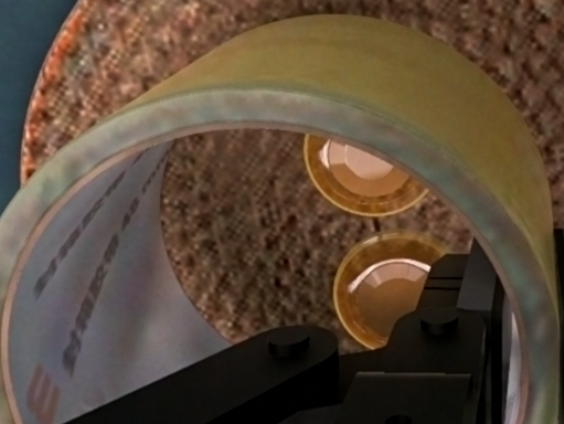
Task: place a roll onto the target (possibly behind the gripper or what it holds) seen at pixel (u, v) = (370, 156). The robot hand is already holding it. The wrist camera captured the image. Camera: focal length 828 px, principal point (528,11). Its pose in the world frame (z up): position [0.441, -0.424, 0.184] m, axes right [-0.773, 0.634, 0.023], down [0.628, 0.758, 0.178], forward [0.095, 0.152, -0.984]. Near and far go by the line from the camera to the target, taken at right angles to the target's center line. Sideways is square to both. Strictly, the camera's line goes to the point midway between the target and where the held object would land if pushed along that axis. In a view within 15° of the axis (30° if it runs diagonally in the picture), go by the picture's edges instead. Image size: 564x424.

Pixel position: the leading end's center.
(342,219)
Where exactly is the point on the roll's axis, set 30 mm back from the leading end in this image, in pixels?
(305,293)
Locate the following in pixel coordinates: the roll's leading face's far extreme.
(263,389)
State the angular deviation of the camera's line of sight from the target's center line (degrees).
22.1 degrees
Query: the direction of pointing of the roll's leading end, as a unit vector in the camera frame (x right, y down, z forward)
[0.00, -0.19, 0.98]
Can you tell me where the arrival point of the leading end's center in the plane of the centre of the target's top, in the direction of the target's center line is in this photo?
(346,210)
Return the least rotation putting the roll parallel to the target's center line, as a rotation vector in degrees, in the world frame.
[0, -1, 0]
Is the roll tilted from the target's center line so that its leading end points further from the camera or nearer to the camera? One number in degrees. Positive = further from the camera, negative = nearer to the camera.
-1.2
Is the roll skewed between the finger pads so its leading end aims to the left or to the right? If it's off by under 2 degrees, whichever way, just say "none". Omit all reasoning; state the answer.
none
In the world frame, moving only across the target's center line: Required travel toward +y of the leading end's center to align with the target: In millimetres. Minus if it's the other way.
-5.9
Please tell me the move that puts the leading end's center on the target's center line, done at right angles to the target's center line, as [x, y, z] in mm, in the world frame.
[-12.3, -5.9, 0.0]
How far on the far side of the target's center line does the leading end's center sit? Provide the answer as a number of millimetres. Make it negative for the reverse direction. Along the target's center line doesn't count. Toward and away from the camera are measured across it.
13.7
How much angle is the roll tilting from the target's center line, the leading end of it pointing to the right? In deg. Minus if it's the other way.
0.7
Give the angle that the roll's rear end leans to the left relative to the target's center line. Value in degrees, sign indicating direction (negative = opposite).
0.7
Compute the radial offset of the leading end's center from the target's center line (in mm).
13.7 mm
